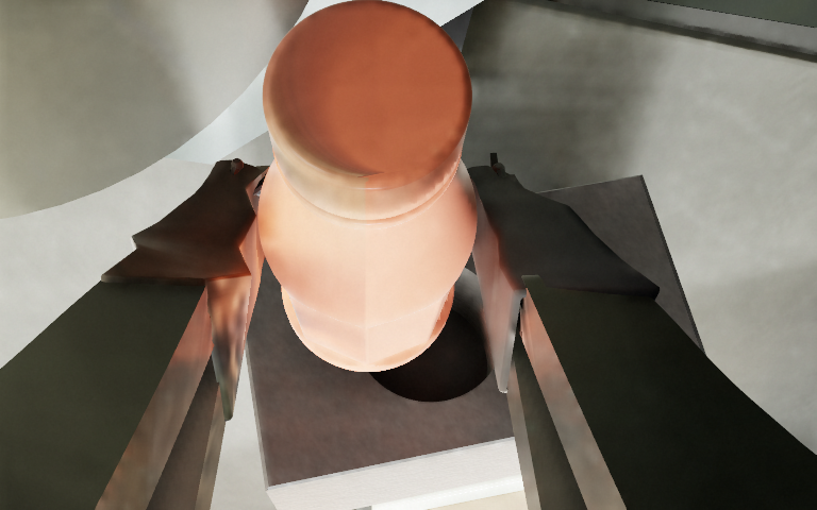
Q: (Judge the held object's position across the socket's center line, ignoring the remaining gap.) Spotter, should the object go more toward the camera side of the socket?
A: No
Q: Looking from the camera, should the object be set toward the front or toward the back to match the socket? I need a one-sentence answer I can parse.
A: It should be set toward the back.
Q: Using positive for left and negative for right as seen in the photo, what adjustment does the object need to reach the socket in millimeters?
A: -11.9 mm
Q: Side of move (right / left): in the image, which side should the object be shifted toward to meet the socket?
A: Right
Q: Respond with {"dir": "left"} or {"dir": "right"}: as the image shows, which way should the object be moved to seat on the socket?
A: {"dir": "right"}
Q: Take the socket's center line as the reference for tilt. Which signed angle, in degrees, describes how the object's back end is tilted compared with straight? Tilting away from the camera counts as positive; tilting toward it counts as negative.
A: -7°
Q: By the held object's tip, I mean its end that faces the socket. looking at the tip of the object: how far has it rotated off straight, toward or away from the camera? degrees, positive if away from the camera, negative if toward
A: +7°
